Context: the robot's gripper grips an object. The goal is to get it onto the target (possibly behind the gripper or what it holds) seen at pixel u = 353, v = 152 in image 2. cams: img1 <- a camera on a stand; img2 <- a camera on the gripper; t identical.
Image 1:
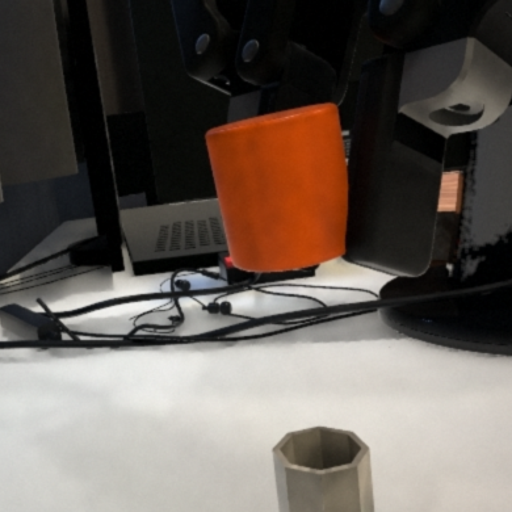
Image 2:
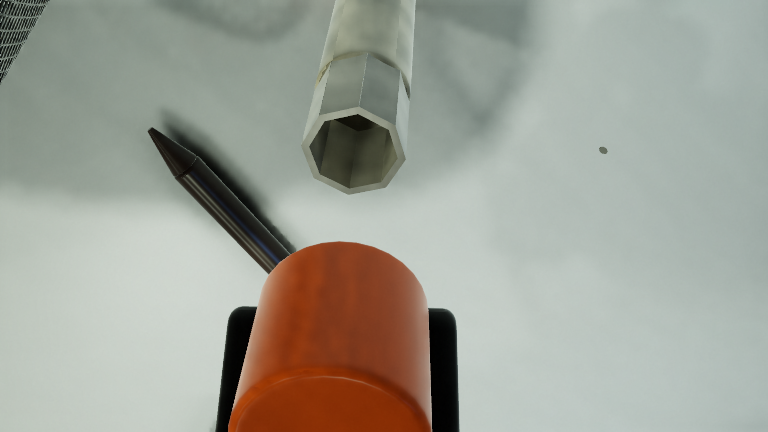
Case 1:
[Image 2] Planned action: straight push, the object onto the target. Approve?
No. Swing the object's rear end 5° away from the camera, pivoting on its leading end. Shift the object 2.3 mm left. Then guide it straight on.
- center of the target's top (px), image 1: (319, 448)
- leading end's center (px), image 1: (294, 253)
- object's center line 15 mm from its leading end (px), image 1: (280, 177)
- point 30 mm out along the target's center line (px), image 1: (306, 308)
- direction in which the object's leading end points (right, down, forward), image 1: [0.22, 0.95, 0.23]
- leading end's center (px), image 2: (344, 307)
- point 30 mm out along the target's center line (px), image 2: (336, 257)
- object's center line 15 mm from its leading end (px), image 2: (336, 379)
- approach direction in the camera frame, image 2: [0.06, -0.60, 0.80]
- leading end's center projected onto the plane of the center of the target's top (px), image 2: (366, 155)
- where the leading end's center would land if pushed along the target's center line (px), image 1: (312, 443)

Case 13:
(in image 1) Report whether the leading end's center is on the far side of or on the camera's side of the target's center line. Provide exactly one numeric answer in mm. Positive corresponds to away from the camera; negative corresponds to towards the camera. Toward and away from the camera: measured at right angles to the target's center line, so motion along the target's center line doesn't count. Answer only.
1.9

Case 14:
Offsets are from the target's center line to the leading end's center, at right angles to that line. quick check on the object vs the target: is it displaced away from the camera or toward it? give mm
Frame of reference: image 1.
away from the camera, 1.9 mm

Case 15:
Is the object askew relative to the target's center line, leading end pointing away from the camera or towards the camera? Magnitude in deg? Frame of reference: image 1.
2° away

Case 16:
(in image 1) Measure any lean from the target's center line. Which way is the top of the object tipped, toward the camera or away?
toward
